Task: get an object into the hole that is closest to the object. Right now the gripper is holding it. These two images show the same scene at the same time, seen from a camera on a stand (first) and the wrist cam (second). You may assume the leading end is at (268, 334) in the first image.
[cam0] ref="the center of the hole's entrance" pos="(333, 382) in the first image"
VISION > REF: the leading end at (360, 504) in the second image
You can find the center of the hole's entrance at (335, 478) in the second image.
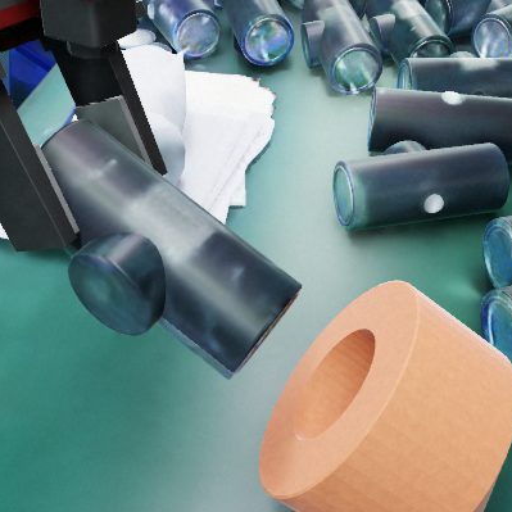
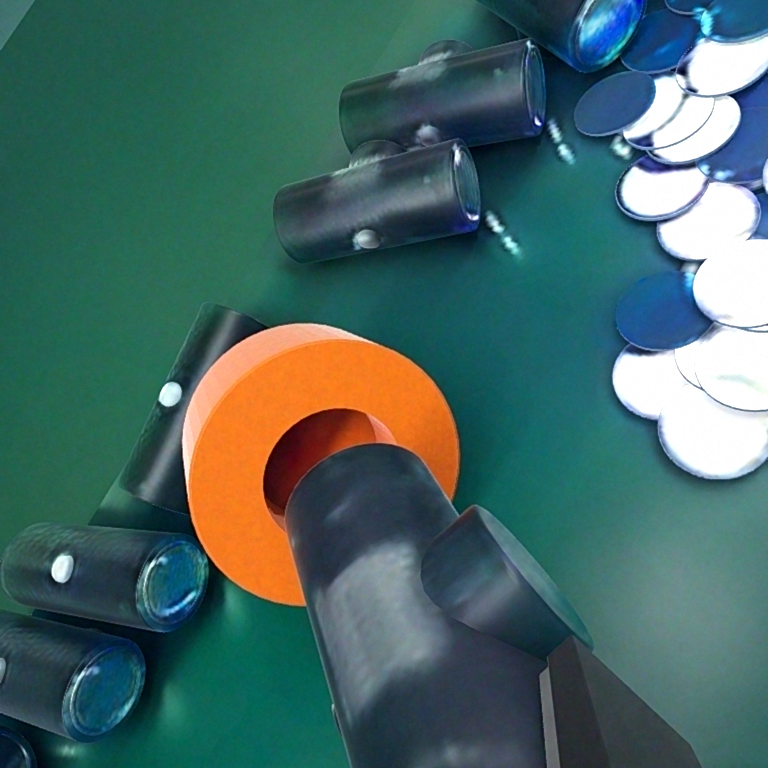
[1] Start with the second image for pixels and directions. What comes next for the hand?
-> Swing the object's back end 17° up in the image, pivoting on its leading end. Move the object 2 mm right and 5 mm down in the image. Then slide it straight in.
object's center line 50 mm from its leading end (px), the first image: (169, 256)
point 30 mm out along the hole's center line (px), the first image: (275, 343)
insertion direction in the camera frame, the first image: [0.79, 0.57, 0.23]
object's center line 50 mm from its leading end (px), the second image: (421, 639)
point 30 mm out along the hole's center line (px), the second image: (361, 510)
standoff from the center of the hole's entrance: 36 mm
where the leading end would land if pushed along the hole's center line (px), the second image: (329, 465)
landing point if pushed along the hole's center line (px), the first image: (339, 383)
